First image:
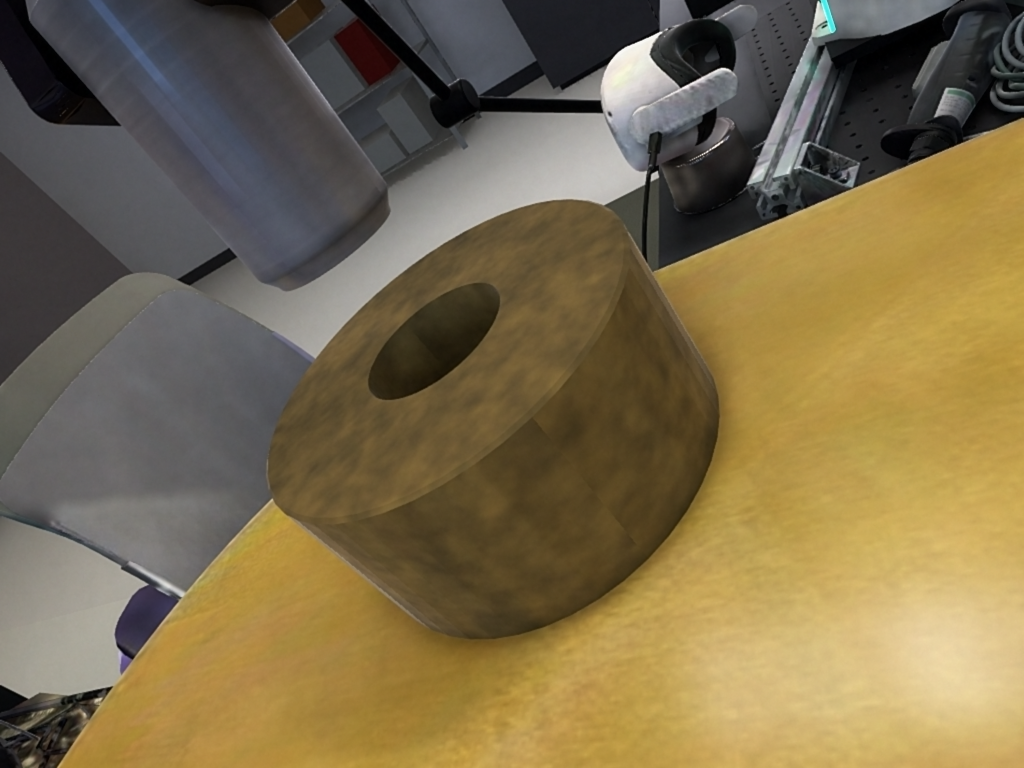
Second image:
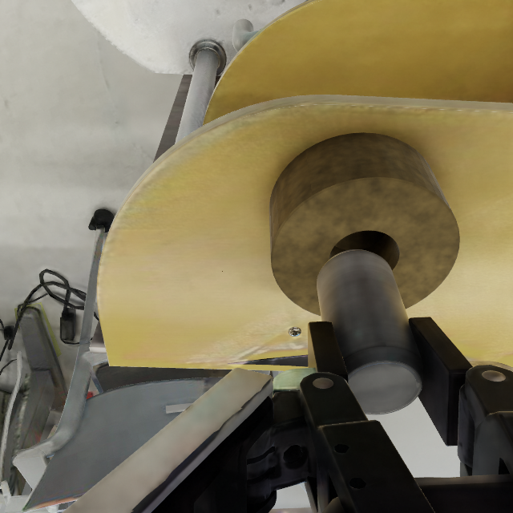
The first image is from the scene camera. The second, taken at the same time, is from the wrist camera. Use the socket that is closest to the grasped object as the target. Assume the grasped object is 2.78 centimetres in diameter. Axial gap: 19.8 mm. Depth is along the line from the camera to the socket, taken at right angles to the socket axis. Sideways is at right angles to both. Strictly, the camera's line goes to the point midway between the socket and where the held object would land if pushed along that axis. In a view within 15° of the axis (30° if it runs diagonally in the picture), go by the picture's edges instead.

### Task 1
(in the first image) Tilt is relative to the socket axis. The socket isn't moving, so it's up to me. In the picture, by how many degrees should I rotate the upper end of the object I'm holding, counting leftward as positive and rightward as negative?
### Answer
3°
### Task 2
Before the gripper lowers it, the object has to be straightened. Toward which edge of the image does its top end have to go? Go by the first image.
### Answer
Left
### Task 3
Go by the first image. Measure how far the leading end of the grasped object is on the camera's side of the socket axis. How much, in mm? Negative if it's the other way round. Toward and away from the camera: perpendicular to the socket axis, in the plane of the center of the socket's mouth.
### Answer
-11.8
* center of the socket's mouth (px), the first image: [432, 338]
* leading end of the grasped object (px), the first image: [336, 248]
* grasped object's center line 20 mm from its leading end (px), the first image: [258, 150]
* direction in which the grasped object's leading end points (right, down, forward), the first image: [0.53, 0.72, 0.45]
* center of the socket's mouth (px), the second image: [364, 258]
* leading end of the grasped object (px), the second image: [352, 275]
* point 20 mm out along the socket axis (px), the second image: [372, 292]
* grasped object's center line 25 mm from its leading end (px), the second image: [364, 321]
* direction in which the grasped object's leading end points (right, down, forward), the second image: [0.00, -0.58, 0.81]
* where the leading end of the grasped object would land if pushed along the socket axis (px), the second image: [345, 241]
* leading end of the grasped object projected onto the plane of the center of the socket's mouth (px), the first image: [405, 327]
